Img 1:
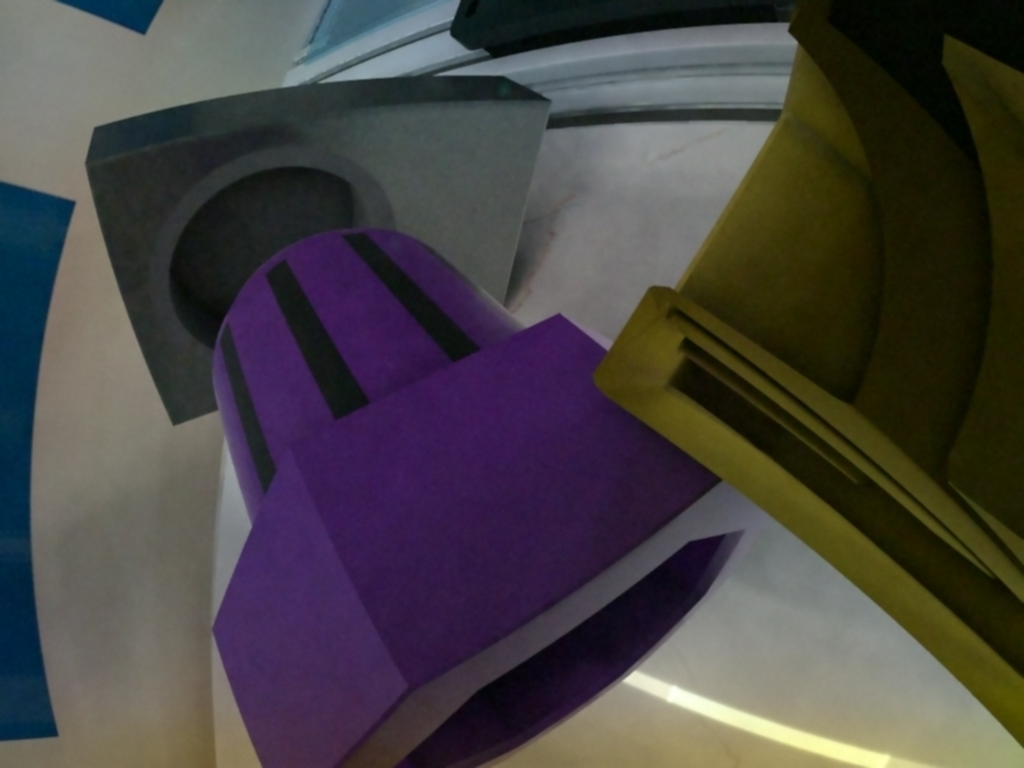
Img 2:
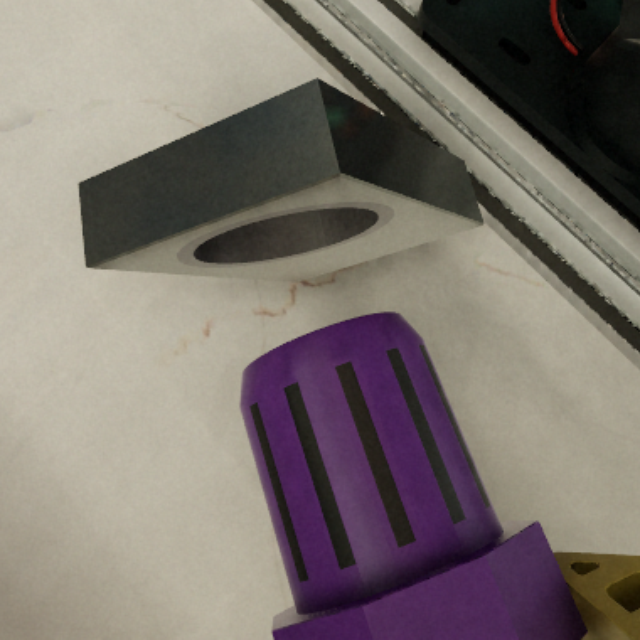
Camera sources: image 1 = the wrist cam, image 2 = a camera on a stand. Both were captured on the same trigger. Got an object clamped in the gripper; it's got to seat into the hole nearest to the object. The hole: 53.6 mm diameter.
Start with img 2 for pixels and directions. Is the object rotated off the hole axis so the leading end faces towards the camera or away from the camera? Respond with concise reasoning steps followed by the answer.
If it were straight, the object would be seen about 86° from end-on
It's seen about 80° from end-on
Its back end leans 86 - 80 = 6° towards the camera, so its leading end points away from the camera
Answer: away
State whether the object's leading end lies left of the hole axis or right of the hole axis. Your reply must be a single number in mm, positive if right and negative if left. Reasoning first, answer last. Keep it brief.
Leading end at [322, 345], hole at [286, 238]
Gap along the axis ≈ 30.4 mm
Pushed straight in, it lands at [299, 237]
Its miss has a component of 12.9 px right
Scale that way ≈ 3.48 px/mm
Offset = 12.9 / 3.48 = 3.7 mm
Answer: 3.7
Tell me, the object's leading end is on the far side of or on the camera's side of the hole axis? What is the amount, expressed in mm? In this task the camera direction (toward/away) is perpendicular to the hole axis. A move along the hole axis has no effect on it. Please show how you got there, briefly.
Img 2: leading end at [322, 345], hole at [286, 238]
Img 1: leading end at [336, 339], hole at [278, 271]
Let g be the gap along the axis, d the offset away from img 2's camera, and s the offset to the right in img 2
s ≈ 3.7 mm
In img 2 it looks 30.2 mm out along the axis: 0.98 g + 0.21 d = 30.2
In img 1 it looks 4.5 mm across the axis (right is positive): 0.72 d + 0.7 s = 4.5
Solving: g = 30.2 mm, d = 2.7 mm
Answer: far side, 2.7 mm
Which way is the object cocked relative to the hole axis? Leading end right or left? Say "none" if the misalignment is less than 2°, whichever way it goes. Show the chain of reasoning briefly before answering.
Leading end at [322, 345]
50 mm back along its center line: [394, 551]
If it were straight, that would be at [366, 556]
The difference has a component of 27.2 px right
At about 4.13 px/mm, that's 27.2 / 4.13 = 6.6 mm
Its back end leans asin(6.6 / 50) = 8° that way, so its leading end points left
Answer: left
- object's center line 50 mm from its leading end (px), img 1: [460, 527]
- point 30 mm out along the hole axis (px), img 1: [317, 351]
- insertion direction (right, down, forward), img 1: [-0.56, -0.67, 0.48]
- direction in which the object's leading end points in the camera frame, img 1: [-0.55, -0.56, 0.61]
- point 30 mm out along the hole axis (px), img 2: [308, 346]
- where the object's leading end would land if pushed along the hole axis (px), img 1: [294, 260]
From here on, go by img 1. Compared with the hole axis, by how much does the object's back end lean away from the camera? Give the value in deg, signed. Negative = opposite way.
-10
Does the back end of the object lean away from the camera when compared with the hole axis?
no
